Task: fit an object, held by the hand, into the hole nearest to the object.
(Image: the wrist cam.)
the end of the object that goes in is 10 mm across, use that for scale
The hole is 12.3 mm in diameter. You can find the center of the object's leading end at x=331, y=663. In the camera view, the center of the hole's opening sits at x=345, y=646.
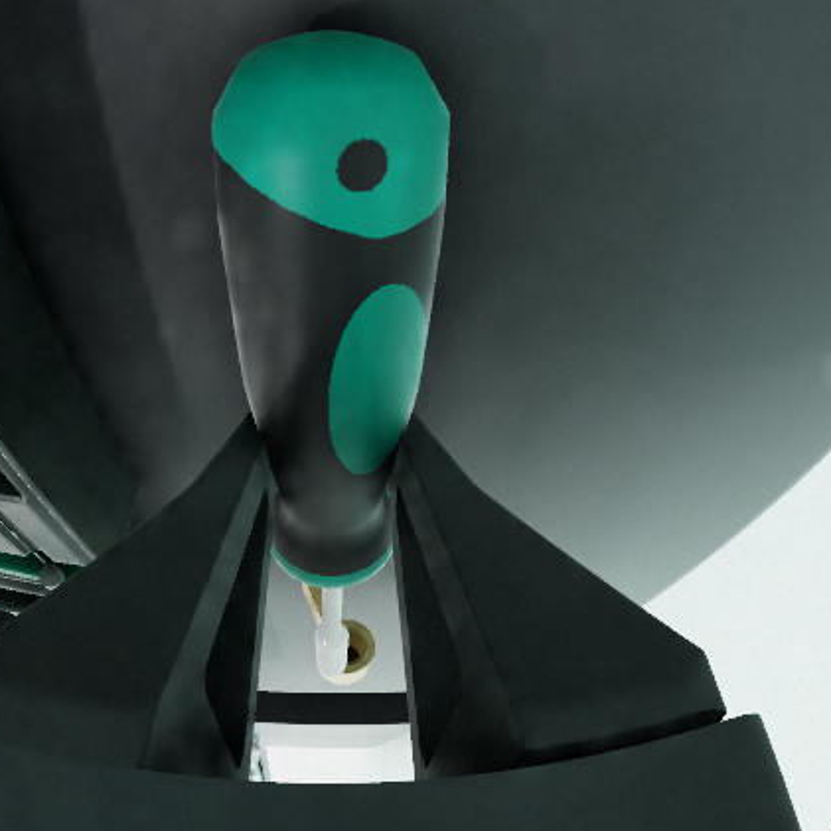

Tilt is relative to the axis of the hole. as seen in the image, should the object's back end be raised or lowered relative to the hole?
it should be lowered.
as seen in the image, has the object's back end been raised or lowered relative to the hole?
it's been raised.
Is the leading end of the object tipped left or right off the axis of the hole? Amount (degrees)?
0°
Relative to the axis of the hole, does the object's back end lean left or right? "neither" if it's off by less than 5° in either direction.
neither
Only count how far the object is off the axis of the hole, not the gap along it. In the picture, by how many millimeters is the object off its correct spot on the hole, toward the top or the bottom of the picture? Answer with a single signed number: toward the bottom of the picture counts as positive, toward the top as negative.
+7.0 mm
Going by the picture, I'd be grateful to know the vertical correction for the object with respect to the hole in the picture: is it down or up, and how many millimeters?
Up, 7.0 mm
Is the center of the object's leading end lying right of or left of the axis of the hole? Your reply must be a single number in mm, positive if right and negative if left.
-4.9
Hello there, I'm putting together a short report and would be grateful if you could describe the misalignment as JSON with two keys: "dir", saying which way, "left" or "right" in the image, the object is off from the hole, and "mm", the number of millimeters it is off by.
{"dir": "left", "mm": 4.9}
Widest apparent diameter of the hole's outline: 35 px
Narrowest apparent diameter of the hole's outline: 32 px
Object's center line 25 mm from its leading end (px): x=331, y=642
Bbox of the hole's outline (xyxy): [327, 630, 363, 662]
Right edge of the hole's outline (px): x=363, y=645
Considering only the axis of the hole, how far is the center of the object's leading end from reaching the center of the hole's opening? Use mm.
Unclear when looking along the axis: about 0 to 25 mm. A side view would help.
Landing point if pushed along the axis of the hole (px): x=331, y=665
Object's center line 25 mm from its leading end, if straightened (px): x=331, y=651
